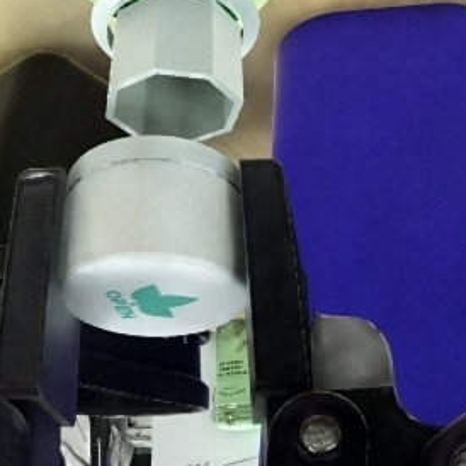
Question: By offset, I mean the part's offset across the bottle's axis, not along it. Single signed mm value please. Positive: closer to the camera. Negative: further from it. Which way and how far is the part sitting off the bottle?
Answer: -3.4

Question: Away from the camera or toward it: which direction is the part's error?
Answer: Away from the camera.

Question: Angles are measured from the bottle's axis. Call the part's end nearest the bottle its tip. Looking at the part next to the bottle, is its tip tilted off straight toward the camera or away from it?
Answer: Its tip is tilted off away from the camera.

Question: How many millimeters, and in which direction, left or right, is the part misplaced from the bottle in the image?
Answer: 2.3 mm, left

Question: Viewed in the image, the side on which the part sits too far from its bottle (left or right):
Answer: Left

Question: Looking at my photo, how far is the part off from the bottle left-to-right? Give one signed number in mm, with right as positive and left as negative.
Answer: -2.3 mm
